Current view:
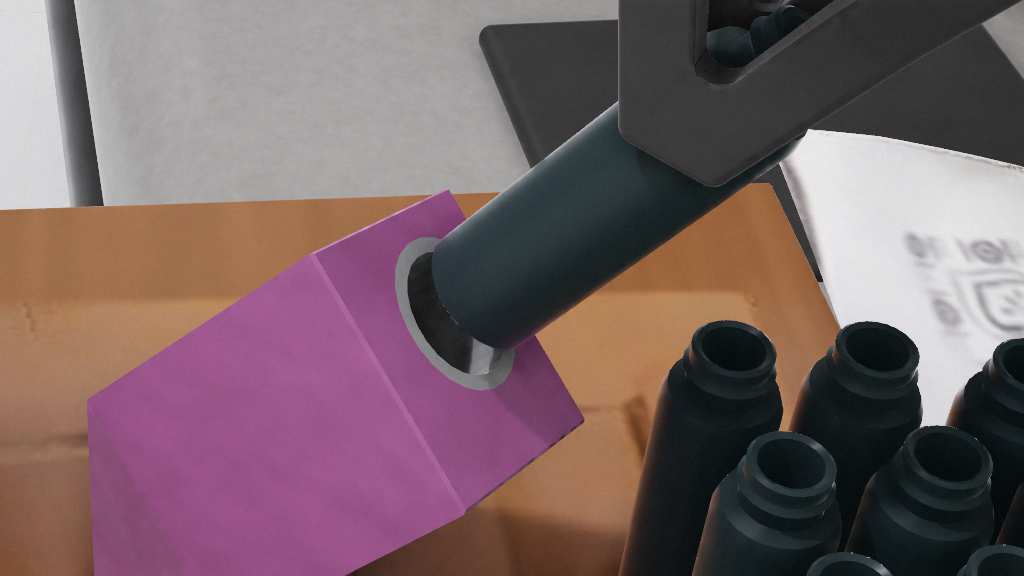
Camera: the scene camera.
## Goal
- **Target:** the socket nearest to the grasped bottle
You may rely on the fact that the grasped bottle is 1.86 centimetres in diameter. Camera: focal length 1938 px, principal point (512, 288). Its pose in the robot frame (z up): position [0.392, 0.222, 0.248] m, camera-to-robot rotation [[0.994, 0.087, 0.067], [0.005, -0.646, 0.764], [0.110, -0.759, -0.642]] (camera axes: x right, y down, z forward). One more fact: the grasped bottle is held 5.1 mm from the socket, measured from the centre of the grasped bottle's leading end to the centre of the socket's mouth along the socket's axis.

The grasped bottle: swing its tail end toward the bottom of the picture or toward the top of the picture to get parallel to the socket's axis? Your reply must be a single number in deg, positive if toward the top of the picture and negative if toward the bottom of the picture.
-5
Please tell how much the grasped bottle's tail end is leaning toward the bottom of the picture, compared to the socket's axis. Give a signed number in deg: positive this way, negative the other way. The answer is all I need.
-5
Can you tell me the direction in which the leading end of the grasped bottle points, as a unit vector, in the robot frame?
[-0.57, 0.14, -0.81]
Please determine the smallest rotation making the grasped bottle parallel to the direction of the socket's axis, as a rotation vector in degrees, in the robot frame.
[1, 5, 0]
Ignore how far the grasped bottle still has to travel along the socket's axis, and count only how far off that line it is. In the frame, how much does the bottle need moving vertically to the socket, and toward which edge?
1 mm, toward the bottom edge
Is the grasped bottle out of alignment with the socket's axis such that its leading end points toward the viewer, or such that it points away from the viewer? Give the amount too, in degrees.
2° away
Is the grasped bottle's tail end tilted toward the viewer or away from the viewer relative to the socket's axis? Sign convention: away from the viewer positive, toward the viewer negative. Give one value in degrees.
-2
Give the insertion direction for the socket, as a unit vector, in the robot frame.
[-0.64, 0.15, -0.75]
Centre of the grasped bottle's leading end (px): (479, 293)
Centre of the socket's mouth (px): (456, 312)
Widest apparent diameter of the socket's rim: 135 px
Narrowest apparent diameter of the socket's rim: 78 px
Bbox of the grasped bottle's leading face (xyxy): [427, 236, 528, 352]
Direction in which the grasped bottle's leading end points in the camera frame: [-0.65, 0.48, 0.59]
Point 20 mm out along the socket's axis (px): (558, 252)
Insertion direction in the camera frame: [-0.72, 0.42, 0.55]
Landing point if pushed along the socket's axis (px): (453, 308)
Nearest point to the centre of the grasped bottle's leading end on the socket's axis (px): (481, 297)
